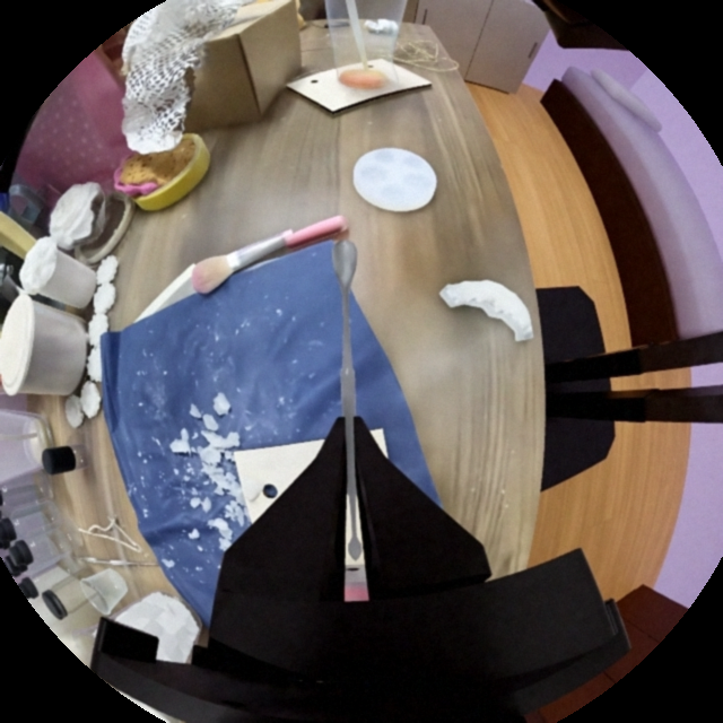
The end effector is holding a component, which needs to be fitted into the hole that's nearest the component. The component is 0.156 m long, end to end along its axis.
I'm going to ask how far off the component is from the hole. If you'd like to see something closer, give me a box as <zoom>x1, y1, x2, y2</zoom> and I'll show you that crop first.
<zoom>310, 510, 430, 630</zoom>
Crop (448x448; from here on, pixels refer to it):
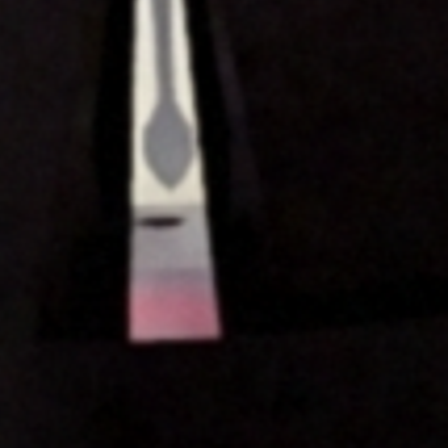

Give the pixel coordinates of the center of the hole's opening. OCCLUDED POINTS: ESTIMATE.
[160, 222]

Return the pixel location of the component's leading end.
[171, 191]

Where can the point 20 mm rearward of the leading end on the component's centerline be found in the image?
[166, 103]

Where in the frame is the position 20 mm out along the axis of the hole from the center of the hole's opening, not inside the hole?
[153, 148]

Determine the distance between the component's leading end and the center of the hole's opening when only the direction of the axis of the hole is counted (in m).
0.0096

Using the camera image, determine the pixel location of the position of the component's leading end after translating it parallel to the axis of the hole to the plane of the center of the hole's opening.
[173, 224]

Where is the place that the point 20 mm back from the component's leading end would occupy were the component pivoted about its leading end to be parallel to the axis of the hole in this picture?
[164, 111]

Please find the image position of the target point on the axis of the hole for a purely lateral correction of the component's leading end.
[157, 188]

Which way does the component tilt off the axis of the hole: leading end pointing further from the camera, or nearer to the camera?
Nearer

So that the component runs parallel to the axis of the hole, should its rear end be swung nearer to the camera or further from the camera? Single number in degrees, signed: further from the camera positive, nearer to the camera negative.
-4

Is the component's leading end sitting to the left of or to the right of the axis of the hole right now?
Right
